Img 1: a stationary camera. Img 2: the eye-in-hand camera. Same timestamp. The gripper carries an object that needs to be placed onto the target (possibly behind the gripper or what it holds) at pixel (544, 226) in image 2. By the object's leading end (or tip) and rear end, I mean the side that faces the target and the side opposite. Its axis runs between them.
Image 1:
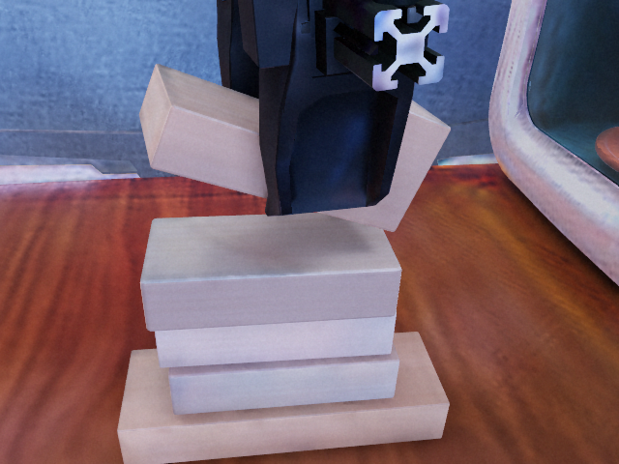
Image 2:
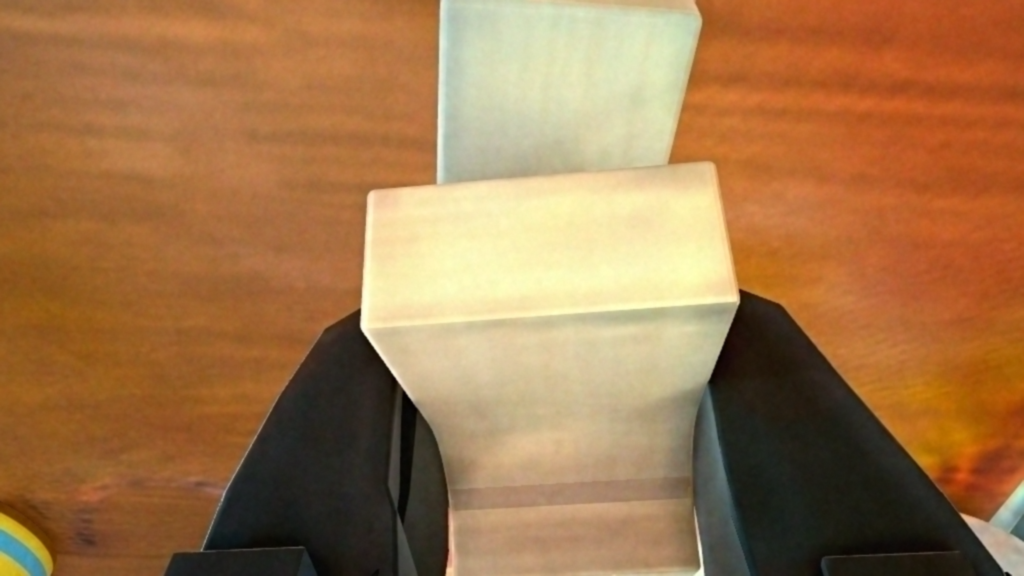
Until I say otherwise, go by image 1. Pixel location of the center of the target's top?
[270, 241]
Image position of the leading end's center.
[268, 175]
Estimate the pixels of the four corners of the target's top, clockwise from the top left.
[150, 215], [375, 207], [405, 270], [137, 283]
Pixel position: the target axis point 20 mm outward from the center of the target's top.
[270, 169]
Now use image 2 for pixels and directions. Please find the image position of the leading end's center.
[555, 314]
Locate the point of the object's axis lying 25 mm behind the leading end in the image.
[569, 532]
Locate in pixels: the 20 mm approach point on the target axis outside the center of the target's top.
[549, 328]
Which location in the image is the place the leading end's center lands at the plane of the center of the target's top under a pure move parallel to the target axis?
[550, 225]
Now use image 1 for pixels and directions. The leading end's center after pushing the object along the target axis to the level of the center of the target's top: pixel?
[268, 239]
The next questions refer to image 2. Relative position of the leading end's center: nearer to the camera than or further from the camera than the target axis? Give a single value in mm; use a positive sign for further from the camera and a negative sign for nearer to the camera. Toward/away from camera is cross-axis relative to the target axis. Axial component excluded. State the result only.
0
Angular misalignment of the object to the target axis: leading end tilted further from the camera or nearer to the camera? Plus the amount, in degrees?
nearer, 23°
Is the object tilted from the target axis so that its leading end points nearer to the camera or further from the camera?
nearer
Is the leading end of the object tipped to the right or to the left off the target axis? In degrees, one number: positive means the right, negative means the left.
-1
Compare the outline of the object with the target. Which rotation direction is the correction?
Clockwise
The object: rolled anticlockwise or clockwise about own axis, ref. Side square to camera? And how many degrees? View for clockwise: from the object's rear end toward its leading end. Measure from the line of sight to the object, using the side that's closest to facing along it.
anticlockwise, 1°
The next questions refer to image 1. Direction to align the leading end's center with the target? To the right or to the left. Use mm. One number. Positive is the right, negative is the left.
0
